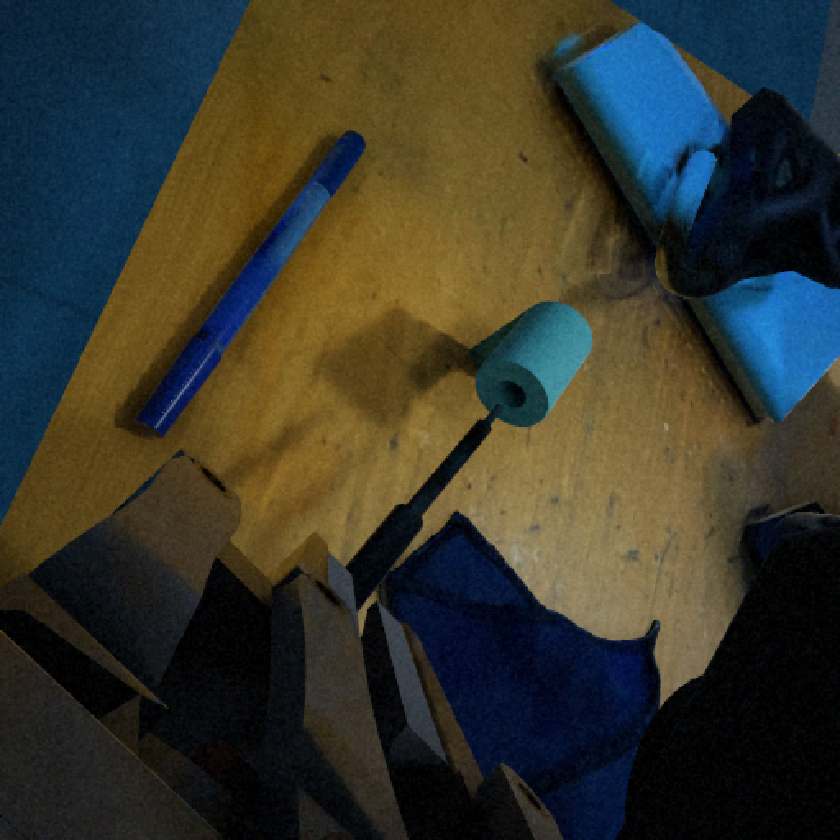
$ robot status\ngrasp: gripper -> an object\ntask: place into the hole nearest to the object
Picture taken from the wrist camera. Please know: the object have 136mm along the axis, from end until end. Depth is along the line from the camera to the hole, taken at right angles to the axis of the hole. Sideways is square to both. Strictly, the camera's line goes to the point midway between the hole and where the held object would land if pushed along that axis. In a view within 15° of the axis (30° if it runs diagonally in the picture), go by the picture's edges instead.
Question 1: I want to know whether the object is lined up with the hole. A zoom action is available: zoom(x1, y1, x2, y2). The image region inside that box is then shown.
zoom(420, 330, 590, 500)
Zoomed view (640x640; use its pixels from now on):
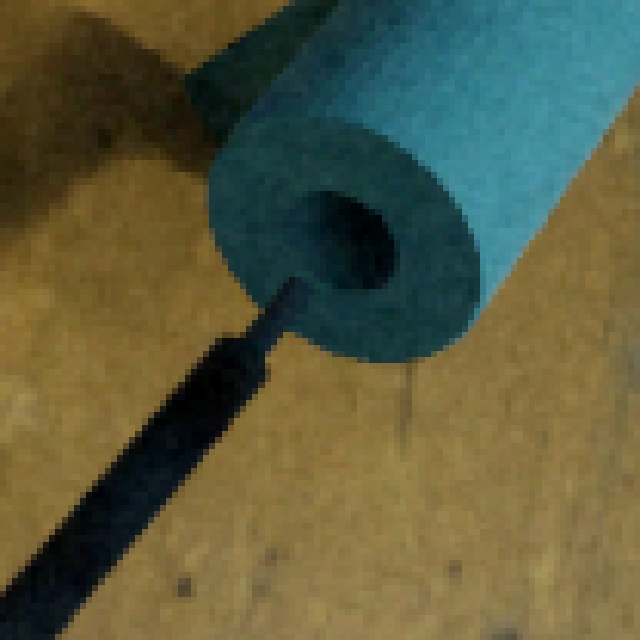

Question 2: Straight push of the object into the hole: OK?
Yes. It's lined up and straight, so guide it straight in.

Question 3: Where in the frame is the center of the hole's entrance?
(341, 241)

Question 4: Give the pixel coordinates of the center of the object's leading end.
(299, 290)

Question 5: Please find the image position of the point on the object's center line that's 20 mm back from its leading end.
(167, 454)

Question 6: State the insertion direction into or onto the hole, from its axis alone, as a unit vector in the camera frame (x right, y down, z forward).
[0.51, -0.59, 0.63]

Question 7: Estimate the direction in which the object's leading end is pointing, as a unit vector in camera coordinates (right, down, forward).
[0.53, -0.58, 0.62]

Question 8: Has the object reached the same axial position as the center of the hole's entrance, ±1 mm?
no

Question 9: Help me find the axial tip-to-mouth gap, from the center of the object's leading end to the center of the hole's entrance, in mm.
6.5

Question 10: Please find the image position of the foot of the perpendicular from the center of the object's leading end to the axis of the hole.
(303, 291)

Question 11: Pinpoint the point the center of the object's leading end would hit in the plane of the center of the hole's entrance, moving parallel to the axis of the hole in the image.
(337, 240)

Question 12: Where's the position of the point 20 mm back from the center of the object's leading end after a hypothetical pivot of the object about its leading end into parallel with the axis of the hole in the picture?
(172, 455)

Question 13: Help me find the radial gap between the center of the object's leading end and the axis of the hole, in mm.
0.3
